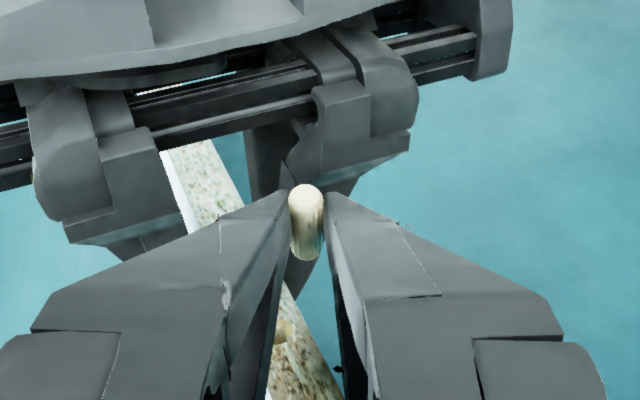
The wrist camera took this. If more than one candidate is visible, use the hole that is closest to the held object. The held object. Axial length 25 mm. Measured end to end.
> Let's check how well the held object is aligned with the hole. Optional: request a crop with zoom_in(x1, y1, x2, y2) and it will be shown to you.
zoom_in(140, 100, 440, 400)
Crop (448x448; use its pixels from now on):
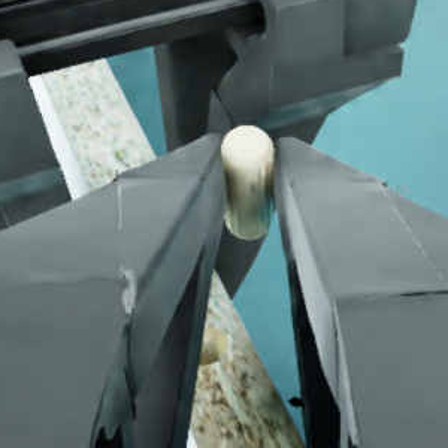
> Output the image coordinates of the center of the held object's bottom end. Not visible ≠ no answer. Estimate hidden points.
(248, 224)
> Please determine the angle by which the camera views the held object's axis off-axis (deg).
30.3
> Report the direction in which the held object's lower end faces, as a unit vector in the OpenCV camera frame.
[-0.01, 0.57, 0.82]
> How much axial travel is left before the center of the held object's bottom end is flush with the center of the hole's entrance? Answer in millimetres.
15.3 mm
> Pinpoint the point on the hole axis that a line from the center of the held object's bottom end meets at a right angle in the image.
(198, 283)
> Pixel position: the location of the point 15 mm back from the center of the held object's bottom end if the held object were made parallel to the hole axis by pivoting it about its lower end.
(245, 156)
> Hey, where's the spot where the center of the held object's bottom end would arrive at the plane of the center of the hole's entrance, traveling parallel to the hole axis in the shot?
(251, 286)
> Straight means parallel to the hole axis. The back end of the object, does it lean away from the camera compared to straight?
No
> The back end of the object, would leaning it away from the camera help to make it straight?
Yes
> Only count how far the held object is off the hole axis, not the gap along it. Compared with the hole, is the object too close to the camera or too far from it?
Too far
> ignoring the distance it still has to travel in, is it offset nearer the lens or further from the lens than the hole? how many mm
further from the lens, 12.6 mm
